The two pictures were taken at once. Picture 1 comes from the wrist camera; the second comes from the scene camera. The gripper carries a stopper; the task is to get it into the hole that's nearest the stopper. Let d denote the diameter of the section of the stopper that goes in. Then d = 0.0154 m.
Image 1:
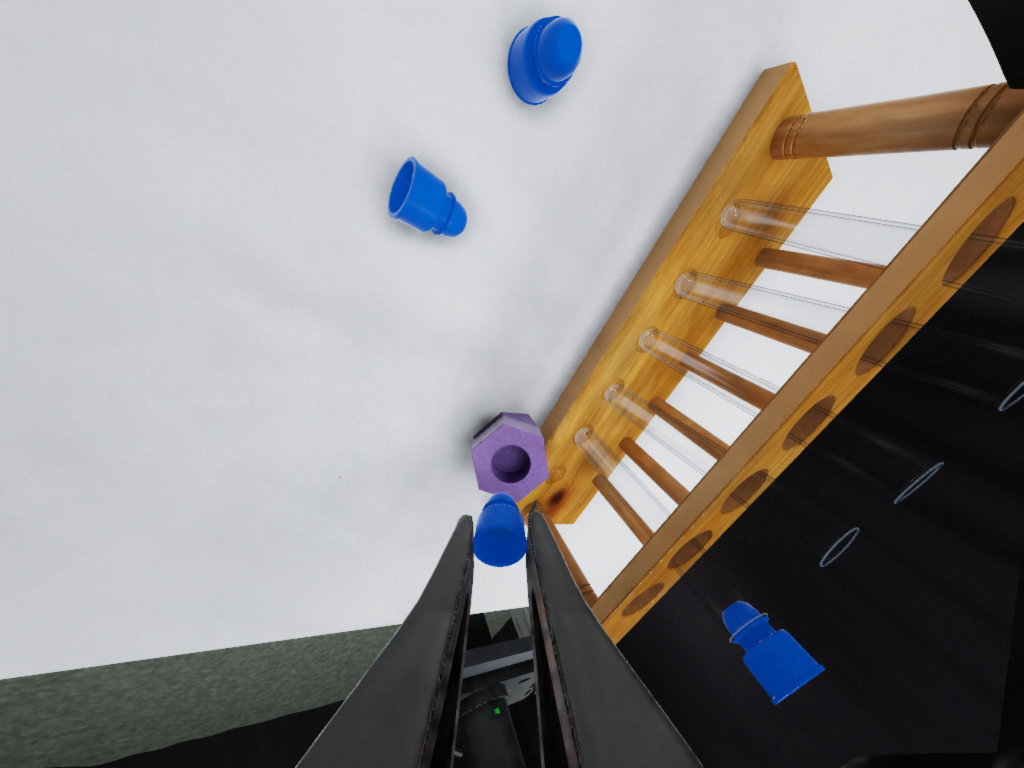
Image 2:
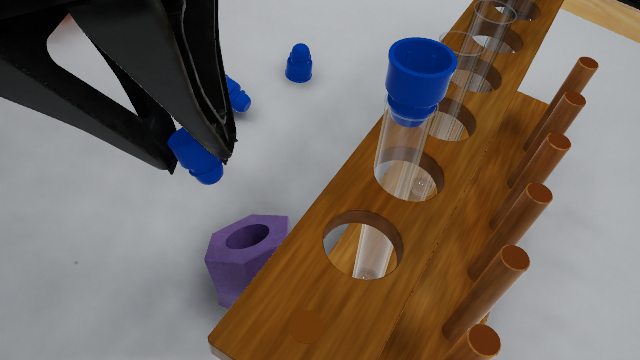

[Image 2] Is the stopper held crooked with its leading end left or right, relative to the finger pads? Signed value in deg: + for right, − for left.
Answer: 0

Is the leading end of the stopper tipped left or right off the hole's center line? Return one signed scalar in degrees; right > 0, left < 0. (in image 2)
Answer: 6

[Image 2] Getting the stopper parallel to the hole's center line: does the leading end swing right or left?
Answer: left

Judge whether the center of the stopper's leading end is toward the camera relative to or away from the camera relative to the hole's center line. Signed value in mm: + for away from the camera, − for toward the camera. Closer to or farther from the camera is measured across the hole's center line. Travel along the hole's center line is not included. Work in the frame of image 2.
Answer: -0.6

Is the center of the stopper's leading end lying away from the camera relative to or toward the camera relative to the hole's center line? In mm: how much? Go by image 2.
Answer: toward, 0.6 mm

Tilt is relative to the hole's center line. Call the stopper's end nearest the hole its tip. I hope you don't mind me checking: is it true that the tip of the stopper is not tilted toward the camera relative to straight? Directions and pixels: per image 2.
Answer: Yes

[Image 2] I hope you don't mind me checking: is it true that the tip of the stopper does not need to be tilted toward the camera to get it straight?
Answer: No

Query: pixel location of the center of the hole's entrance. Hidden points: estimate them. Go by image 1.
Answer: [510, 464]

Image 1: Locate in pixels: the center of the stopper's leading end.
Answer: [501, 500]

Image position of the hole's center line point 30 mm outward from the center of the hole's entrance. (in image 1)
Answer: [512, 497]

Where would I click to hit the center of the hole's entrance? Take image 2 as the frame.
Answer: [247, 236]

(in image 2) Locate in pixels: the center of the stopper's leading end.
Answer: [213, 179]

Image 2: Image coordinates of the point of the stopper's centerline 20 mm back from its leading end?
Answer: [190, 134]

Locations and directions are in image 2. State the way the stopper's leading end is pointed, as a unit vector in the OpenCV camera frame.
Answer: [0.27, 0.77, 0.57]

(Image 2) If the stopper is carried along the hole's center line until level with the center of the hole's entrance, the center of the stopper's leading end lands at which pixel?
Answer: [235, 241]

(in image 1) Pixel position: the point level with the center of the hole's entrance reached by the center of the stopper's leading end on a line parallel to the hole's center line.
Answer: [501, 470]
